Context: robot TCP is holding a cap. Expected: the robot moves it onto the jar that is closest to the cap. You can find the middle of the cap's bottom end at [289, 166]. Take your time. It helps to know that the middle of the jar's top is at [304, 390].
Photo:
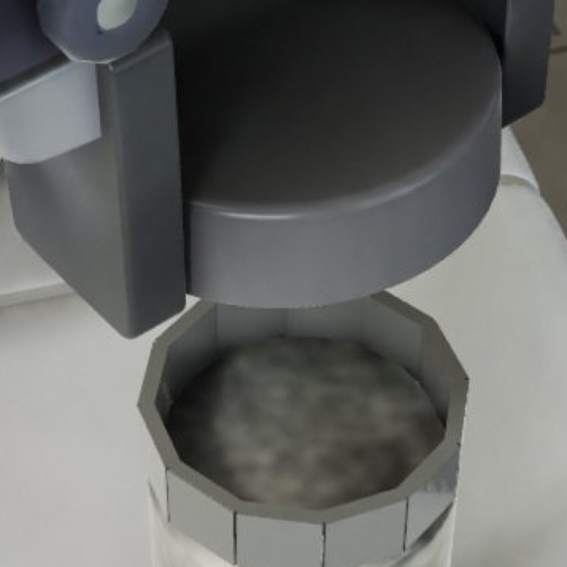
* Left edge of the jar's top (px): [137, 389]
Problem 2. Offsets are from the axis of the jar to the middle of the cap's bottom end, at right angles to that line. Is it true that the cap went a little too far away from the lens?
Yes
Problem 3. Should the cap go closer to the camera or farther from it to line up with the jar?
Closer
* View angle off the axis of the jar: 41.0°
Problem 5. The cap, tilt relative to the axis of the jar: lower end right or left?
Right
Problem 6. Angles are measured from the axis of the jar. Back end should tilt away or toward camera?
toward
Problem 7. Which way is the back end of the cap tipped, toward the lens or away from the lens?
Away from the lens
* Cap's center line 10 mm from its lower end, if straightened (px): [289, 96]
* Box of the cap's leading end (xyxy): [80, 40, 500, 310]
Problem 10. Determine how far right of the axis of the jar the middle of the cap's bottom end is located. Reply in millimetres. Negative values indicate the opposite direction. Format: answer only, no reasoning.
-1.9
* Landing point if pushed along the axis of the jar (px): [288, 386]
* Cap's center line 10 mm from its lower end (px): [284, 92]
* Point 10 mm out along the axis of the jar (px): [305, 334]
